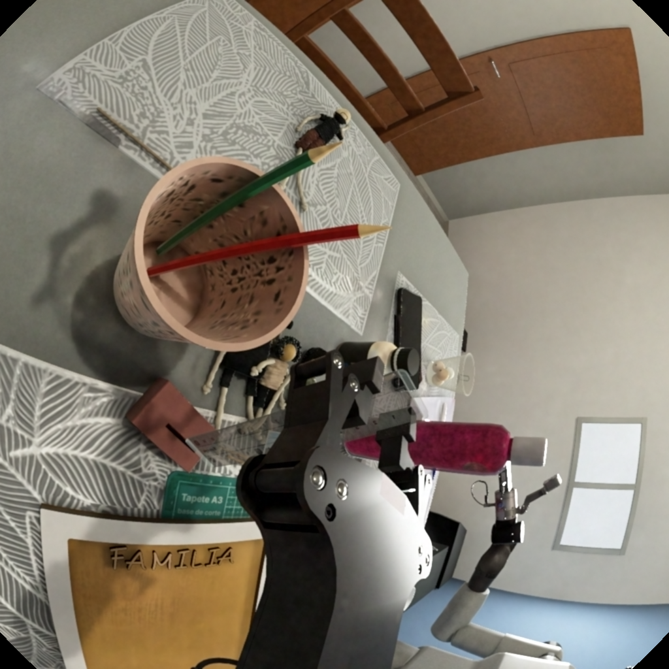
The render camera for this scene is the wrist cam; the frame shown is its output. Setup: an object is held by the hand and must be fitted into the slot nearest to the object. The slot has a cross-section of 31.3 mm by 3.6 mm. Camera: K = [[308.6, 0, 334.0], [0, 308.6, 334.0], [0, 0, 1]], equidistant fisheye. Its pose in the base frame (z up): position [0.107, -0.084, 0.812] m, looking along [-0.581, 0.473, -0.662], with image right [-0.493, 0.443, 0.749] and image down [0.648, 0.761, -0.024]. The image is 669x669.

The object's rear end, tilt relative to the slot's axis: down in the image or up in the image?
up

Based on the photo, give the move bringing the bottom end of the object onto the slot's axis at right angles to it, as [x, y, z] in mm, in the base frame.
[-0.4, -17.0, 0.0]

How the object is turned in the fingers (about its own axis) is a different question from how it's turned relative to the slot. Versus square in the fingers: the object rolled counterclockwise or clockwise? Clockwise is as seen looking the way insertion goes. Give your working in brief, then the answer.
Across its leading end, its midline runs from [185, 440] to [210, 466]
Square in the fingers, that would run from [184, 441] to [211, 464]
So it's rolled about 8° clockwise
So: clockwise

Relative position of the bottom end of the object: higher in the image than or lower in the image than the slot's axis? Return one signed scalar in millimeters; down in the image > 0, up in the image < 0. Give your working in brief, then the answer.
Leading end at [198, 453], slot at [181, 438]
Gap along the axis ≈ 2.7 mm
Pushed straight in, it lands at [196, 452]
Its miss has a component of 16.5 px down in the image
Scale that way ≈ 1.28 px/mm
Offset = 16.5 / 1.28 = 12.9 mm
So: 12.9

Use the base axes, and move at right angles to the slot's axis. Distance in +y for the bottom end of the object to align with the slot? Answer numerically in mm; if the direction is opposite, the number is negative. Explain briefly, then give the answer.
Move right ≈ -11.1 mm, along [-0.74, 0.67, 0.00]
Move down in the image ≈ -12.9 mm, along [0.67, 0.74, 0.00]
y: -11.1 × 0.67 + -12.9 × 0.74 = -17.0 mm
So: -17.0

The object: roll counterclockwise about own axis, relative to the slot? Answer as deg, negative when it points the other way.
-8

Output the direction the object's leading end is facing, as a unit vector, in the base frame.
[0.40, 0.12, -0.91]

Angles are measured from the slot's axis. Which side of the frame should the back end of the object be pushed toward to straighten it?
Left
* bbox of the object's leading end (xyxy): [184, 439, 211, 467]
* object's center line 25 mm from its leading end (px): [217, 449]
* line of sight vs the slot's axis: 25°
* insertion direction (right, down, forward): [-0.75, 0.02, 0.66]
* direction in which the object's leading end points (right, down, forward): [-0.82, 0.37, 0.43]
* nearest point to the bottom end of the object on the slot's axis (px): [182, 439]
